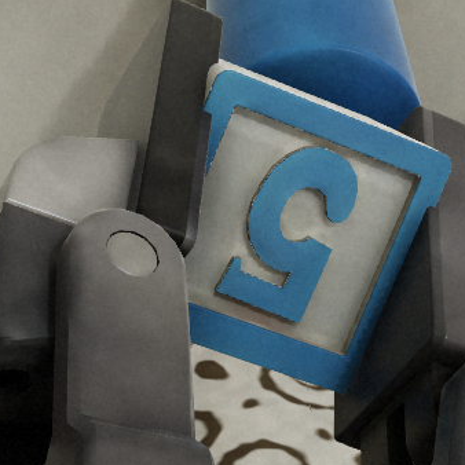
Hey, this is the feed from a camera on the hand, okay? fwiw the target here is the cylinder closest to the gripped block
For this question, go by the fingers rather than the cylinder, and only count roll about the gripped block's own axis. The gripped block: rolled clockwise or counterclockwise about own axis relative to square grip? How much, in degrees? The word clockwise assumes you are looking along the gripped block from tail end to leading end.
Counterclockwise, 1°
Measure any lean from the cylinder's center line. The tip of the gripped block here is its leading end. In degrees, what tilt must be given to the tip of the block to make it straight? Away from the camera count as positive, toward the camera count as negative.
-20°
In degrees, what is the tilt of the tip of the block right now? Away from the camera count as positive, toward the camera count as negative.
+20°
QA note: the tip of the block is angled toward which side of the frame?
Left
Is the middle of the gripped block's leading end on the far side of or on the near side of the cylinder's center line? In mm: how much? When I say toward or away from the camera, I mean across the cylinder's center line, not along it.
Far side, 0.4 mm
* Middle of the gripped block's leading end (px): (234, 187)
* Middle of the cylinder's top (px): (318, 141)
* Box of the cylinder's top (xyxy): [210, 46, 426, 230]
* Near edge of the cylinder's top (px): (311, 45)
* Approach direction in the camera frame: [-0.02, -0.51, 0.86]
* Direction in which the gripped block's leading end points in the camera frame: [-0.20, -0.16, 0.97]
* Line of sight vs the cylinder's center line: 32°
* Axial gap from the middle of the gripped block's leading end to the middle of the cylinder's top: 8.7 mm
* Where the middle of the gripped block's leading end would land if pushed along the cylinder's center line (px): (232, 152)
